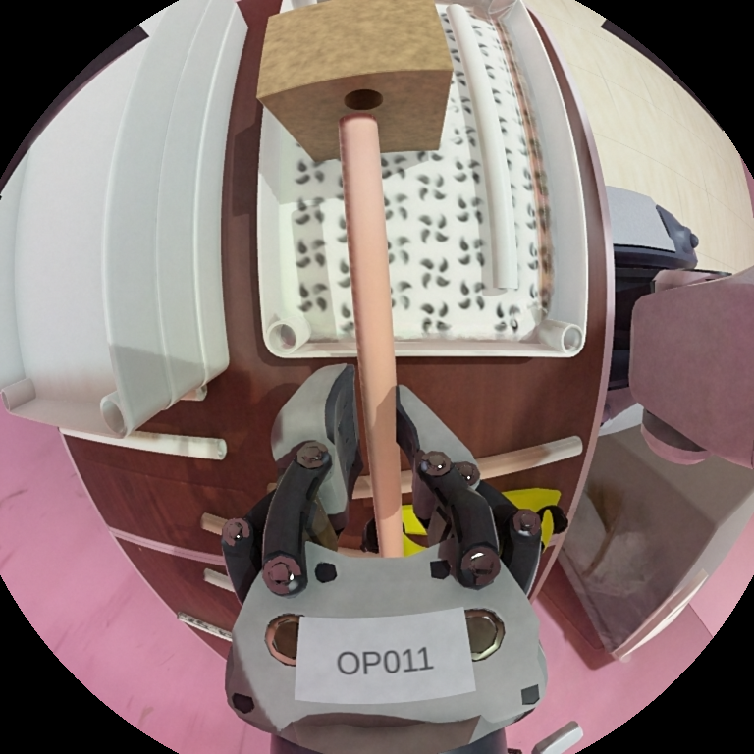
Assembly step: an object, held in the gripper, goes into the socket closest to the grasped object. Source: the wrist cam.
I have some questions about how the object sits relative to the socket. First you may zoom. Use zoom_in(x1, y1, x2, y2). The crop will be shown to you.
zoom_in(260, 50, 430, 220)
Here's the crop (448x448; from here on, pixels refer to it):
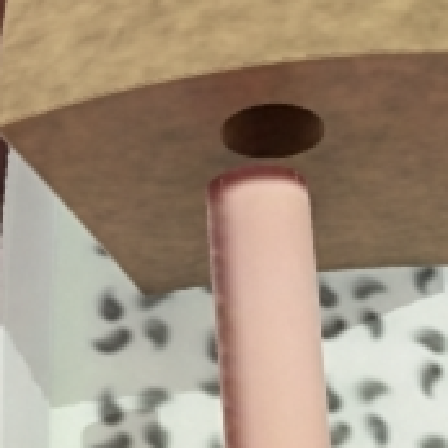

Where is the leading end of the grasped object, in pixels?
[256, 187]

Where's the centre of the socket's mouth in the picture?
[272, 132]

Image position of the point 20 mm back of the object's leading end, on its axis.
[265, 296]

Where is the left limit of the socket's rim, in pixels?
[219, 136]

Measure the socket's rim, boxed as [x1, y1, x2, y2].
[219, 103, 325, 158]

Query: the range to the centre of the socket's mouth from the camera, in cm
14.0 cm

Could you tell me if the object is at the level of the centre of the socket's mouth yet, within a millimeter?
no

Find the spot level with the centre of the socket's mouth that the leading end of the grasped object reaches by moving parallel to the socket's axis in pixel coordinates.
[253, 134]

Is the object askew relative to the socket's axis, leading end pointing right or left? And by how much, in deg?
left, 1°

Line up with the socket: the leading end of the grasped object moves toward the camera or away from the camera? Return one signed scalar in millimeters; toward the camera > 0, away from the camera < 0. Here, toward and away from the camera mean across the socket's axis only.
0

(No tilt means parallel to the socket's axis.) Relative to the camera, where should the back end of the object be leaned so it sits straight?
Toward the camera

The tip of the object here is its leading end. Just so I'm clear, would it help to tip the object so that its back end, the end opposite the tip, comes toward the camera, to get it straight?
Yes
